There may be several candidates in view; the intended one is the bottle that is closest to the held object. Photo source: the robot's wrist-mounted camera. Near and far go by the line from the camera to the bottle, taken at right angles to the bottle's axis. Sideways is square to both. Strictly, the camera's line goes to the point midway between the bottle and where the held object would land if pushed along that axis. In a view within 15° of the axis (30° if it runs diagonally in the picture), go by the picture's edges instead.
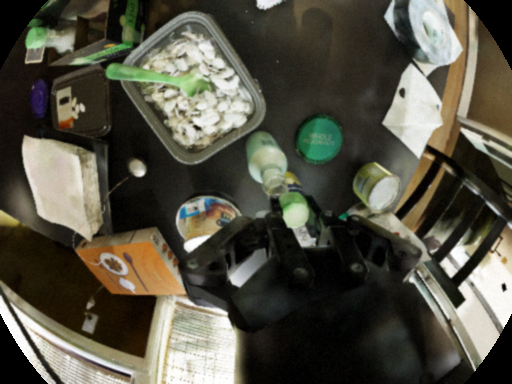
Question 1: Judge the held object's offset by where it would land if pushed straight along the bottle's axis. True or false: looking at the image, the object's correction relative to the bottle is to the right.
False
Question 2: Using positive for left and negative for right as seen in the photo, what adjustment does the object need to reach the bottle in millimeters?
+7 mm
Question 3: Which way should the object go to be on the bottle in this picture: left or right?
left
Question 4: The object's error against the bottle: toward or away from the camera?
Away
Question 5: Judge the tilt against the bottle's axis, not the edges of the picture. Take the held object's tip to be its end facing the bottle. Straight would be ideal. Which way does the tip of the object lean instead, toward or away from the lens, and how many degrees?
Away from the lens, 7°
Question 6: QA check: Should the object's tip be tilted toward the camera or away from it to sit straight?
The tip should be tilted 7° toward the camera.
